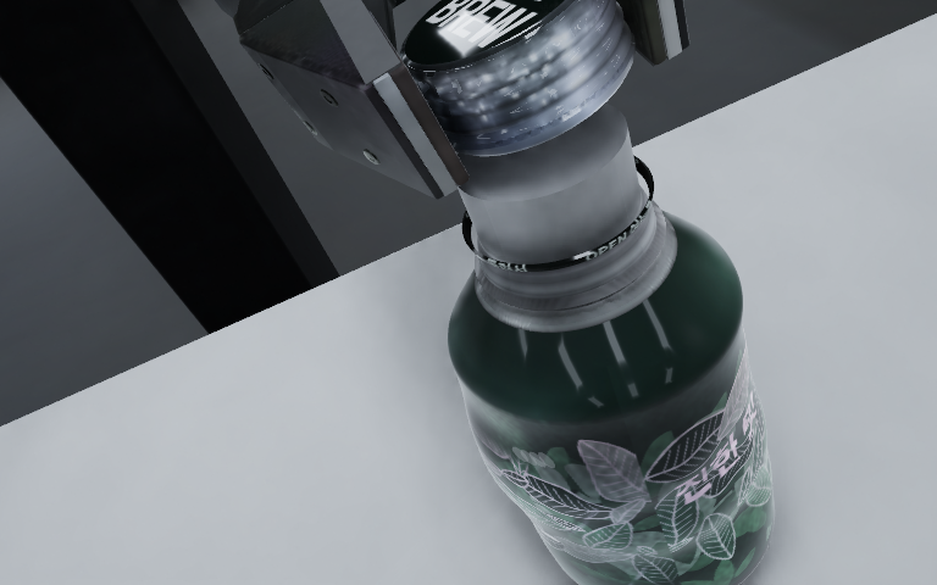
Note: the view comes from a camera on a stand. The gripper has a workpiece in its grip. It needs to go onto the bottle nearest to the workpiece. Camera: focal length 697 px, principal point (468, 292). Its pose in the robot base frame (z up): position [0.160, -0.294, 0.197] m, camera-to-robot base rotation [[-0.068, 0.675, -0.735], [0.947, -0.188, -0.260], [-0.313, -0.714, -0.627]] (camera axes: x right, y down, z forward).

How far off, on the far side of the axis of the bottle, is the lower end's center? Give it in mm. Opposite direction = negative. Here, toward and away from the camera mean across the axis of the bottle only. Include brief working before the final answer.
Lower end at (534, 92), bottle at (537, 146)
Gap along the axis ≈ 9.2 mm
Pushed straight on, it lands at (546, 135)
Its miss has a component of 7.2 px further from the camera
Scale that way ≈ 2.63 px/mm
Offset = 7.2 / 2.63 = 2.7 mm
Answer: 2.7
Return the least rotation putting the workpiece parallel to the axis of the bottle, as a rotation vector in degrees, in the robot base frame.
[-8, -2, 0]
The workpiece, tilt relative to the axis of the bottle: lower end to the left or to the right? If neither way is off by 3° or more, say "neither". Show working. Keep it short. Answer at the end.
Lower end at (534, 92)
10 mm back along its center line: (512, 44)
If it were straight, that would be at (519, 41)
The difference has a component of 8.0 px to the left
At about 5.87 px/mm, that's 8.0 / 5.87 = 1.4 mm
Its top leans asin(1.4 / 10) = 8° that way, so its lower end points to the right
Answer: right
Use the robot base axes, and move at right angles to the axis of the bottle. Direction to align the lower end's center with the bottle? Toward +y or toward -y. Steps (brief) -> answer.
Move to the right ≈ -2.3 mm, along [-0.13, 0.99, 0.00]
Move further from the camera ≈ -2.7 mm, along [-0.99, -0.13, 0.00]
y: -2.3 × 0.99 + -2.7 × -0.13 = -1.9 mm
Answer: -y
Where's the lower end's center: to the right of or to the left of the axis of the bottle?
right
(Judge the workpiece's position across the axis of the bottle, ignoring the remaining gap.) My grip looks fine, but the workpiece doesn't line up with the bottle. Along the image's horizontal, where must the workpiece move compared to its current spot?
To the left of it.
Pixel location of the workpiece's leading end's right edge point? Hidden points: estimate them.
(634, 45)
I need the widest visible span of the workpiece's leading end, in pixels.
214 px
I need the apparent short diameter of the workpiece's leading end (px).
96 px
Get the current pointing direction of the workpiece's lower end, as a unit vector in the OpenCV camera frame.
[0.44, 0.66, 0.61]
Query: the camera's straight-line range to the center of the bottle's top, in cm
13.4 cm
